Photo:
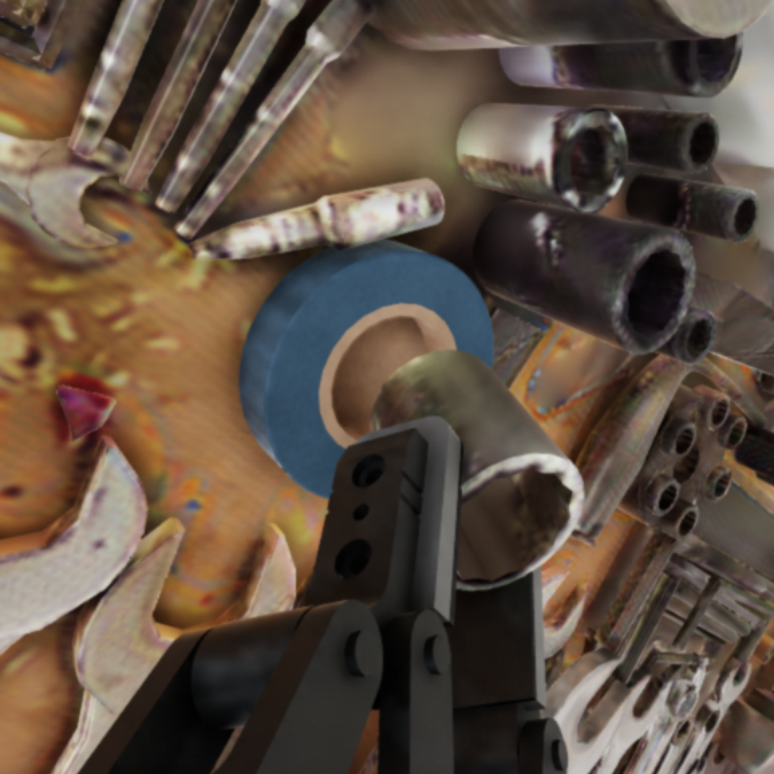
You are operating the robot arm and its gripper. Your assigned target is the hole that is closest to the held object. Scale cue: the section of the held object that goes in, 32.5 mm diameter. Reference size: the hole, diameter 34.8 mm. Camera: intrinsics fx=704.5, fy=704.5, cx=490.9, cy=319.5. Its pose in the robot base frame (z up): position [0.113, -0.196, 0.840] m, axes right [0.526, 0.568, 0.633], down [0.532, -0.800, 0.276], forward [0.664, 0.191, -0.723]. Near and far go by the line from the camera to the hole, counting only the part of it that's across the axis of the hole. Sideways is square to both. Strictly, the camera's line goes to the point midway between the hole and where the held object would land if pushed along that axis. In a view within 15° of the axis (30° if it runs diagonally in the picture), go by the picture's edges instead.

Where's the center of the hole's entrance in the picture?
(393, 381)
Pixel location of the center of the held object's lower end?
(435, 408)
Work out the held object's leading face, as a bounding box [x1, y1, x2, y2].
[368, 349, 496, 462]
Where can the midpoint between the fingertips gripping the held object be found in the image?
(449, 515)
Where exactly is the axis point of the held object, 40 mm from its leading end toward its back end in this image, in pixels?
(509, 525)
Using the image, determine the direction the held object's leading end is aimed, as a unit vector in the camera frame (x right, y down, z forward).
[-0.42, -0.47, 0.78]
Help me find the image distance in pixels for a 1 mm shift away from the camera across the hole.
3.0
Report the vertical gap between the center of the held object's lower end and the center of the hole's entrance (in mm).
19.5 mm
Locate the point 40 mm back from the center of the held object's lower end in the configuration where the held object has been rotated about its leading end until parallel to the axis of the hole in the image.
(552, 482)
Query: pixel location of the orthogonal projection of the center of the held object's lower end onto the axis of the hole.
(436, 408)
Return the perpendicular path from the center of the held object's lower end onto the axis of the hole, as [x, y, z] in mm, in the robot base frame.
[0.6, 0.1, 0.0]
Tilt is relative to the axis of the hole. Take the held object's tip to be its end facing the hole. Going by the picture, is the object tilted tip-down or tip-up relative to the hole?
tip-up
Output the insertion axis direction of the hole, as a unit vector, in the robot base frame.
[0.00, 0.00, -1.00]
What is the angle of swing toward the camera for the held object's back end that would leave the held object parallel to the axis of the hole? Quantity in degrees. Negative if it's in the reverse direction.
-4
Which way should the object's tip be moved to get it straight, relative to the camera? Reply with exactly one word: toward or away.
toward
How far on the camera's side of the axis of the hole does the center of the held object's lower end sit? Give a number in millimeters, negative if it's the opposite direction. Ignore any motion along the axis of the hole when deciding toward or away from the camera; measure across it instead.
+0.6
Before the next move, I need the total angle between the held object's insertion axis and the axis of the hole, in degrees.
17°
